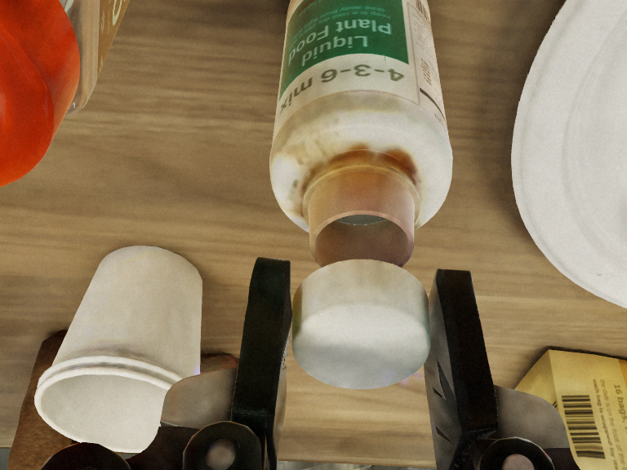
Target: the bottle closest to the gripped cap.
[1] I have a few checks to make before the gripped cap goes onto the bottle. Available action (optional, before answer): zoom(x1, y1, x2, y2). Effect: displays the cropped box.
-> zoom(200, 140, 440, 380)
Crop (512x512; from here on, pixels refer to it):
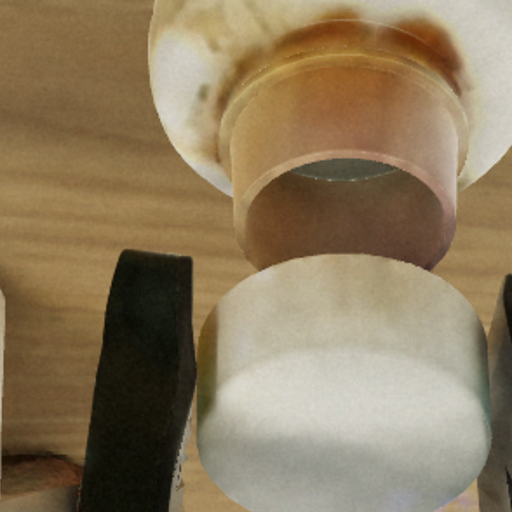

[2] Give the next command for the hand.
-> Swing the gripped cap's rear end 3° further from the camera, pivoting on its leading end. Shift the gripped cap 0.6 mm to the right and 1.7 mm nearer to the camera. Then slide it straight on.
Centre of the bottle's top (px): [344, 229]
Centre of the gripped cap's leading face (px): [341, 350]
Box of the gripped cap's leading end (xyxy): [198, 249, 486, 438]
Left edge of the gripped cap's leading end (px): [197, 352]
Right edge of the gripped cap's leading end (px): [487, 347]
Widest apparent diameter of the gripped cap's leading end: 288 px
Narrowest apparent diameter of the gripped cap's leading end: 188 px
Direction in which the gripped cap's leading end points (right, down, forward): [0.03, -0.69, 0.72]
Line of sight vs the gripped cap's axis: 50°
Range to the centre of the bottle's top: 15.0 cm
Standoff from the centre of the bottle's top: 13.8 mm
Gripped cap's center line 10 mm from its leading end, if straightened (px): [343, 439]
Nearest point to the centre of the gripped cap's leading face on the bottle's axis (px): [347, 339]
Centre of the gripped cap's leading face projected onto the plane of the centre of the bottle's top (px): [339, 240]
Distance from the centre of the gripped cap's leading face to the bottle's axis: 1.8 mm
